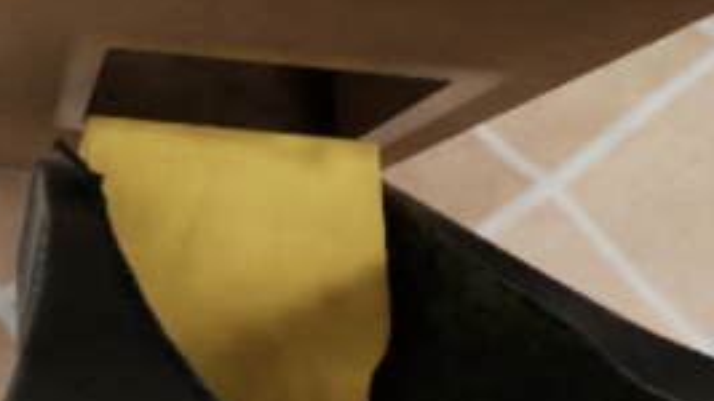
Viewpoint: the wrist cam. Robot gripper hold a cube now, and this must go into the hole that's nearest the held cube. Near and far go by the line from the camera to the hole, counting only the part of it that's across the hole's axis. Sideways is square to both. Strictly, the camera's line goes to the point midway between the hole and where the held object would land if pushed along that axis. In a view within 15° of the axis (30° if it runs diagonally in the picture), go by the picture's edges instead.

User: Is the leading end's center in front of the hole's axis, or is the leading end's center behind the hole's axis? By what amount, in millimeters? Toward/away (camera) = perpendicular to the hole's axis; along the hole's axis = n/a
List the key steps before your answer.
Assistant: Leading end at [204, 148], hole at [235, 106]
Gap along the axis ≈ 3.4 mm
Pushed straight in, it lands at [204, 125]
Its miss has a component of 20.5 px away from the viewer
Scale that way ≈ 1.94 px/mm
Offset = 20.5 / 1.94 = 10.6 mm
Final answer: 10.6 mm behind
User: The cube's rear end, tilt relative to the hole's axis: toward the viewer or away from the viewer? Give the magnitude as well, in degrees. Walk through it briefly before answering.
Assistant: If it were straight, the cube would be seen about 77° from end-on
It's seen about 80° from end-on
Its rear end leans 80 - 77 = 3° away from the viewer, so its leading end points toward the viewer
Final answer: 3 degrees away
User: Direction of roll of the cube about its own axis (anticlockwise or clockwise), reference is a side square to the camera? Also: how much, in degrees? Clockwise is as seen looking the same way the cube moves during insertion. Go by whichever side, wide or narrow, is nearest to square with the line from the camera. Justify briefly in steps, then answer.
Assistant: Across its leading end, its midline runs from [81, 136] to [335, 161]
Square to the camera, that would run from [82, 140] to [340, 158]
So it's rolled about 9° clockwise
Final answer: 9 degrees clockwise
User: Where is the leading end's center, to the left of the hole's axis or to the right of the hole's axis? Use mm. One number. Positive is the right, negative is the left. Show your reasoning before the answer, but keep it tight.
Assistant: Leading end at [204, 148], hole at [235, 106]
Gap along the axis ≈ 3.4 mm
Pushed straight in, it lands at [204, 125]
Its miss has a component of 30.2 px to the left
Scale that way ≈ 7.88 px/mm
Offset = 30.2 / 7.88 = 3.8 mm
Final answer: -3.8
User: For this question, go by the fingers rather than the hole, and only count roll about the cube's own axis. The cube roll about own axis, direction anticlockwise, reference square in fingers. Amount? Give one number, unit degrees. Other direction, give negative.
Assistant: 13
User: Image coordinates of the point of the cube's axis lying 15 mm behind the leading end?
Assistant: [203, 257]
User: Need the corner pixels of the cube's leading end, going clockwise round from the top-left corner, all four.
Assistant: [86, 113], [381, 140], [301, 176], [77, 154]
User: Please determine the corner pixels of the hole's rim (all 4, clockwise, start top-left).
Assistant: [107, 47], [458, 79], [335, 152], [80, 124]
